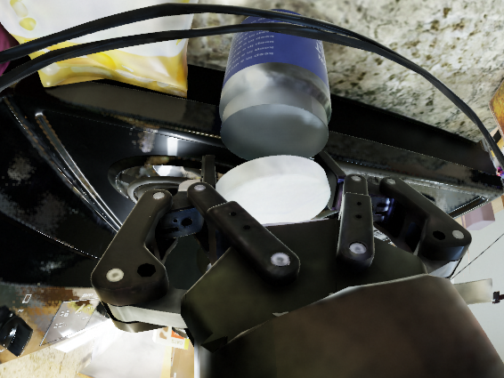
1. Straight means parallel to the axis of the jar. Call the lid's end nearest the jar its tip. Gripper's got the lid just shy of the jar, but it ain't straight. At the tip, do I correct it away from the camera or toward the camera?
Toward
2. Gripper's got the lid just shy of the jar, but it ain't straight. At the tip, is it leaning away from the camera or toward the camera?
Away
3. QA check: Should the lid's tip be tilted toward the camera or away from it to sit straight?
The tip should be tilted 10° toward the camera.
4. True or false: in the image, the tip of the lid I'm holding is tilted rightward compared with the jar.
False
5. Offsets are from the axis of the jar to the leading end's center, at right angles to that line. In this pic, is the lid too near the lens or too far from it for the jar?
Too far
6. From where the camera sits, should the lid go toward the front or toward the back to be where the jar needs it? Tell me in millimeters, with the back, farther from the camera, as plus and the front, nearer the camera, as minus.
-23.1 mm
